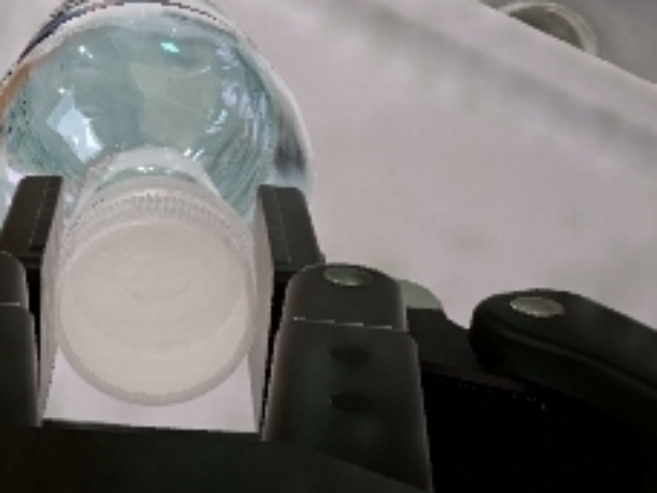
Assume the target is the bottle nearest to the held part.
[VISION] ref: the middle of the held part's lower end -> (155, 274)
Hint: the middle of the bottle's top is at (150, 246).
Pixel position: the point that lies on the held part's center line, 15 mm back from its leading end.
(152, 316)
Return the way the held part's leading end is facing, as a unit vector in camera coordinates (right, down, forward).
[0.11, -0.36, 0.93]
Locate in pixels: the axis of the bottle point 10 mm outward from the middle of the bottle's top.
(152, 262)
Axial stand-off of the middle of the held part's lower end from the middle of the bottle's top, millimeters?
Hard to tell from nearly end-on: roughly 10 to 31 mm. A look from the side would settle it.
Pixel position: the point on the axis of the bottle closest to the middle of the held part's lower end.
(154, 274)
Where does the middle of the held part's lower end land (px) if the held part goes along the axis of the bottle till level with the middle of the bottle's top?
(151, 246)
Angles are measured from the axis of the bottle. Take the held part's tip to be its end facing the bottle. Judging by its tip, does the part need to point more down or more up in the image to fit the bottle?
down
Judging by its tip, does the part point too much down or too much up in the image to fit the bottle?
up
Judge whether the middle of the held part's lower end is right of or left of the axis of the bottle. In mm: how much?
0 mm
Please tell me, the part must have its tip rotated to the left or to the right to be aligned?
To the left.
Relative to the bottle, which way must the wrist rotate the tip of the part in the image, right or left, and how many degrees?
Left, 3 degrees
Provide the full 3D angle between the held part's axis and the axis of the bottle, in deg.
7°
